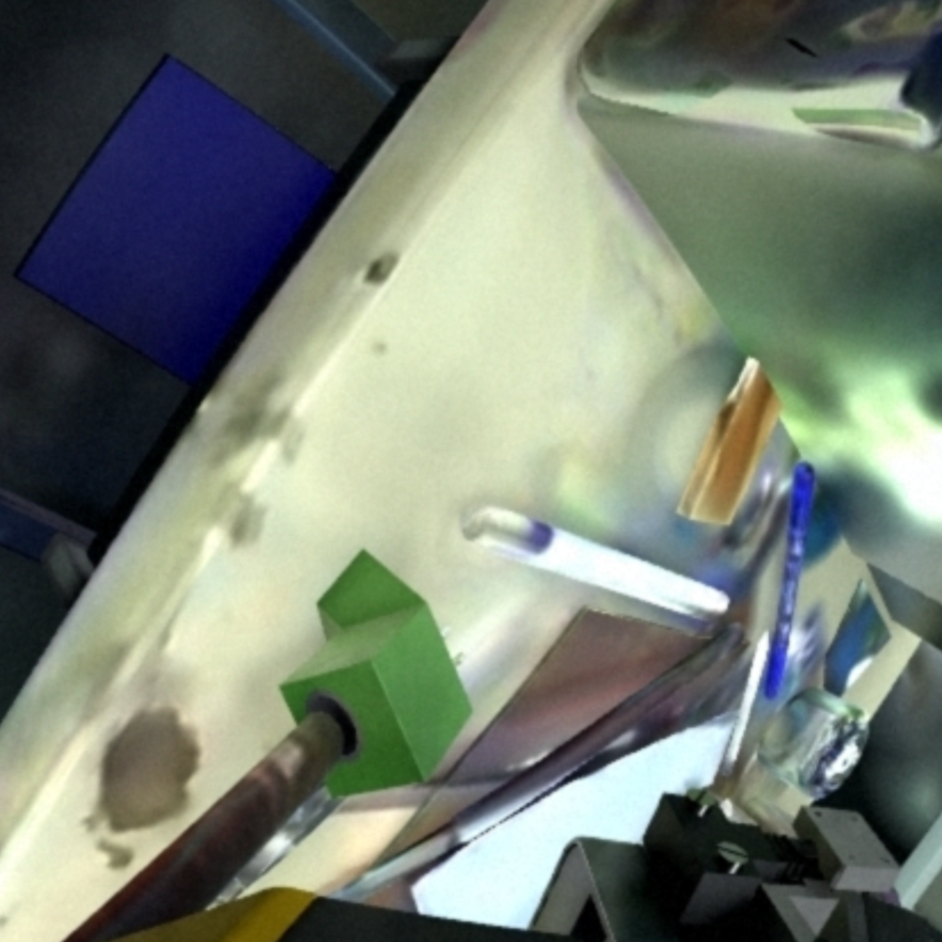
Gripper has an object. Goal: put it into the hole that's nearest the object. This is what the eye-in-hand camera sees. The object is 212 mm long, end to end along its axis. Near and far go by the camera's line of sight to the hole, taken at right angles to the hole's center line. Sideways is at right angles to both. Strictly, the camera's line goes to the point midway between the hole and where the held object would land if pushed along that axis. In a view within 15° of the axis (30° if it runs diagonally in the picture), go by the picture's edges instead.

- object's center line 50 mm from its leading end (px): (223, 839)
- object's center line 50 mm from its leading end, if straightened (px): (212, 855)
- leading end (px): (330, 731)
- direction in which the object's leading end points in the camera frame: [0.43, -0.24, 0.87]
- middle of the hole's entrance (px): (333, 726)
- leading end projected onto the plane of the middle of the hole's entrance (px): (334, 726)
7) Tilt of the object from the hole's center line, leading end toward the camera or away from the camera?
away
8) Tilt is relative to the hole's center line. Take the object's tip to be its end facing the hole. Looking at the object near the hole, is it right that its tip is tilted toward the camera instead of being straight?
No
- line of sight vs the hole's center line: 39°
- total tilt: 6°
